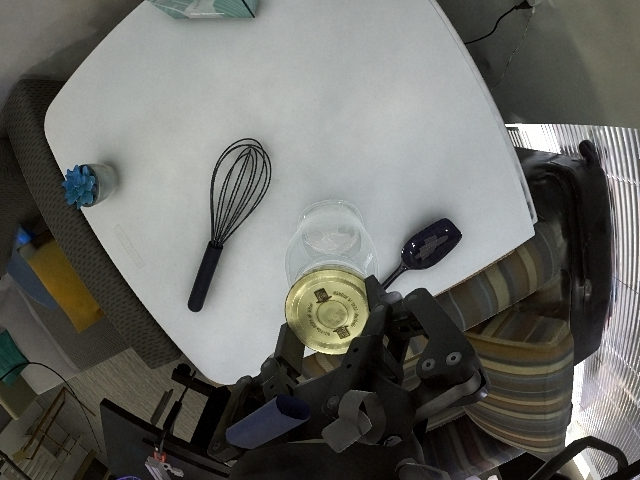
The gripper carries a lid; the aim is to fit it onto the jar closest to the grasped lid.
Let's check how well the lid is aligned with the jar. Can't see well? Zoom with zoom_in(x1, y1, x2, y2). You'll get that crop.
zoom_in(260, 220, 410, 370)
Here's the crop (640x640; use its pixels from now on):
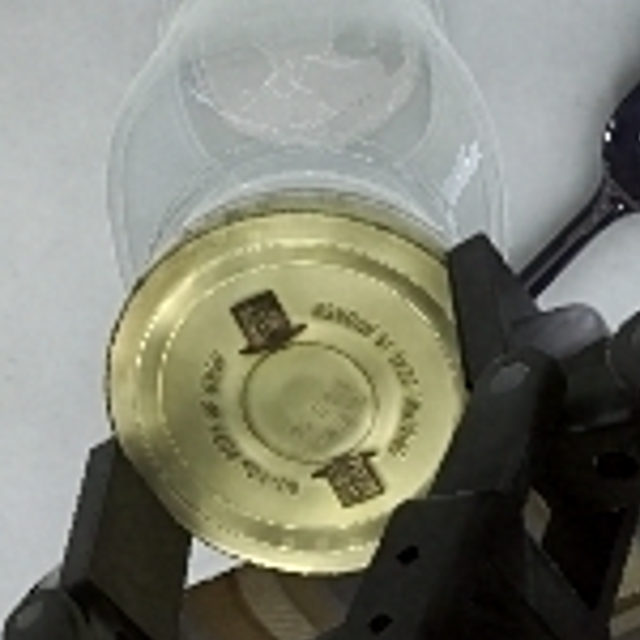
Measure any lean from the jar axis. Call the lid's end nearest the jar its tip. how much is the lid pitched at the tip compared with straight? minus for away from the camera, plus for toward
-6°
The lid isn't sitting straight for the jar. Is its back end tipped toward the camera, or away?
Toward
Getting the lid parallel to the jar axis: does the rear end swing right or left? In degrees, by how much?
7° right
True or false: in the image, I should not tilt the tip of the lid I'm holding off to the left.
False
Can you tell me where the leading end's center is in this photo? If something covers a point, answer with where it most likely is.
(313, 376)
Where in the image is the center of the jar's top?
(309, 321)
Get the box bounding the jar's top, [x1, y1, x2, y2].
[144, 166, 476, 456]
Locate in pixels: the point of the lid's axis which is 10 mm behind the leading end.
(306, 403)
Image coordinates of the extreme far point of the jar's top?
(311, 458)
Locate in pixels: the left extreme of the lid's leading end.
(119, 367)
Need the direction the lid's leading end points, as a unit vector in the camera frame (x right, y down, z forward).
[0.15, -0.22, 0.96]
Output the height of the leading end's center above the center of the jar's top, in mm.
18.5
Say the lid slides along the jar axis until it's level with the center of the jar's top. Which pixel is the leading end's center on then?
(313, 321)
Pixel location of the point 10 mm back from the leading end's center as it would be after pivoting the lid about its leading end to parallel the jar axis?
(314, 409)
